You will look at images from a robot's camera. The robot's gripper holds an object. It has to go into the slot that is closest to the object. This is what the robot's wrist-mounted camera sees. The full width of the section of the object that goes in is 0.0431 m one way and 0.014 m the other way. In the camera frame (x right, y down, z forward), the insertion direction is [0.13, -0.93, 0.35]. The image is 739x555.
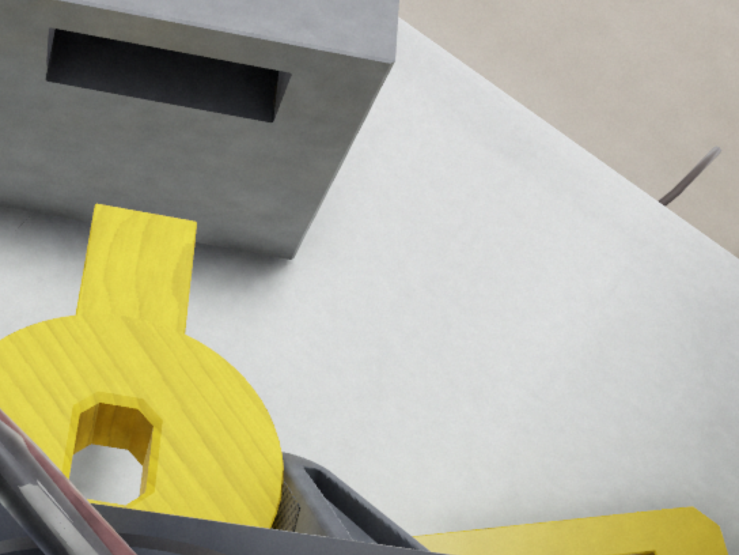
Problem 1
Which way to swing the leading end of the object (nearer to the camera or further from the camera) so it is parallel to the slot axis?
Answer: nearer
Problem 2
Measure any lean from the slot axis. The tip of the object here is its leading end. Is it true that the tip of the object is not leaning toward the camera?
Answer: Yes
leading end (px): [140, 239]
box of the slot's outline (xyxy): [45, 27, 292, 123]
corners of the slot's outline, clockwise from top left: [48, 27], [292, 73], [273, 123], [45, 81]
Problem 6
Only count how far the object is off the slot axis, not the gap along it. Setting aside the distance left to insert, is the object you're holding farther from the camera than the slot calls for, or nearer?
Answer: Farther
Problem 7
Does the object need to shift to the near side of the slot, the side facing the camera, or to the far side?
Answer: near
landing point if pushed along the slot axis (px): [163, 84]
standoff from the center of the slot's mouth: 33.5 mm
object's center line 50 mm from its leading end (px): [107, 472]
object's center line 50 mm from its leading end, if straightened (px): [101, 506]
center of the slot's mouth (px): [165, 77]
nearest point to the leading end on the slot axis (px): [142, 233]
